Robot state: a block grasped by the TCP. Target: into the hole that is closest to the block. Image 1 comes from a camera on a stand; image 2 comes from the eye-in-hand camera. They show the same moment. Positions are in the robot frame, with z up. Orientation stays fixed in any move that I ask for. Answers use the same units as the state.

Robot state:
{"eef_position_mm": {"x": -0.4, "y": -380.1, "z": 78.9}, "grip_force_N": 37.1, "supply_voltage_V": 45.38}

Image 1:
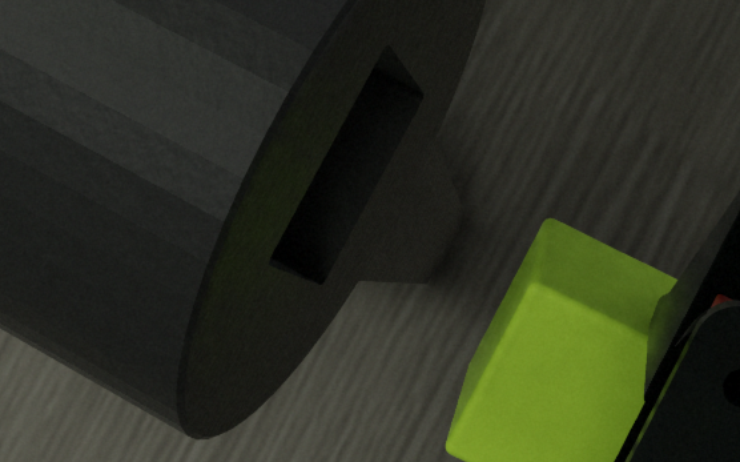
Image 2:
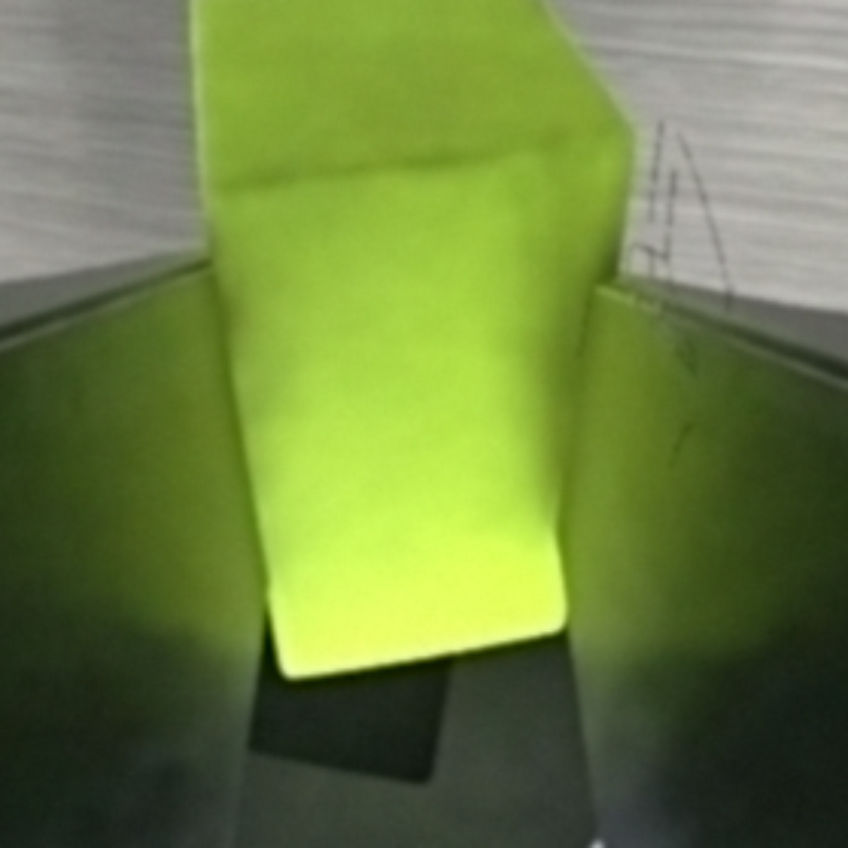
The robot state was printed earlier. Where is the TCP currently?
{"x": -0.4, "y": -380.1, "z": 78.9}

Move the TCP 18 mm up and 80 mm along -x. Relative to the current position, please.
{"x": -80.0, "y": 0.0, "z": 18.0}

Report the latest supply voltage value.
45.38 V
